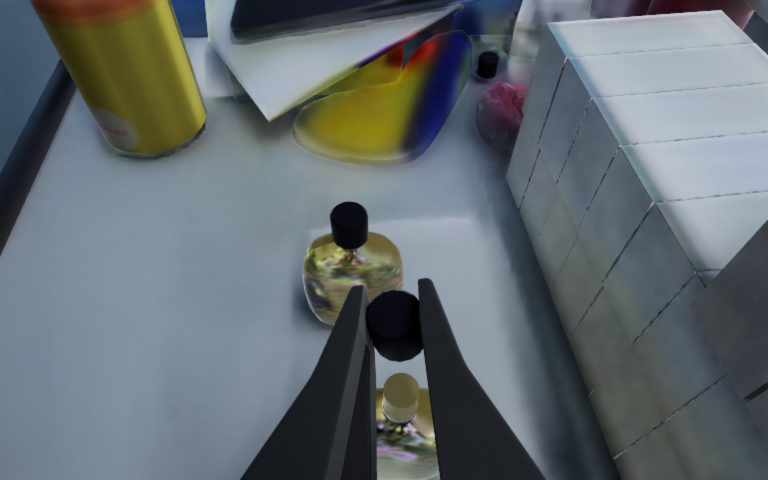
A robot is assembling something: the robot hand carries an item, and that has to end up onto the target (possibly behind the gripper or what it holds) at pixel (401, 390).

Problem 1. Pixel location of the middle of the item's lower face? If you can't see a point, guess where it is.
(400, 336)
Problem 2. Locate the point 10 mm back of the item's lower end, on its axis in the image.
(395, 320)
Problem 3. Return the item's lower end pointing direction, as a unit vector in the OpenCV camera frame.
[0.15, 0.57, 0.81]
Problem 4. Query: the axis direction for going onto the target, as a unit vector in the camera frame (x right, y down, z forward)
[0.00, 0.61, 0.79]
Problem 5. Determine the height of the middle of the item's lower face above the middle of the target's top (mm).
29.5 mm
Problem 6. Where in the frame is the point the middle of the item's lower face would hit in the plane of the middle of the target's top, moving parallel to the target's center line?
(397, 379)
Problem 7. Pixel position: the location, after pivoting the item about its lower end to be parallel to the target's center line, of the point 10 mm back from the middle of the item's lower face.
(401, 318)
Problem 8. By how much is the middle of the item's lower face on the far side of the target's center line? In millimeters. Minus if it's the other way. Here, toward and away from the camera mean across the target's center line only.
+3.4
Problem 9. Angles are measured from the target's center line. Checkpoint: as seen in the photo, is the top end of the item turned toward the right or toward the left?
left
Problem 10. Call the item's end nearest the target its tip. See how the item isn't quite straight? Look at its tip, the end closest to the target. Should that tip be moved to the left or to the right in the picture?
Left
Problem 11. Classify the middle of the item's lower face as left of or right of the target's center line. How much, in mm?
Left, 1.3 mm
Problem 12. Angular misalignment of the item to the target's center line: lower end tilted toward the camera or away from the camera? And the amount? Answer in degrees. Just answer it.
Away, 3.3°
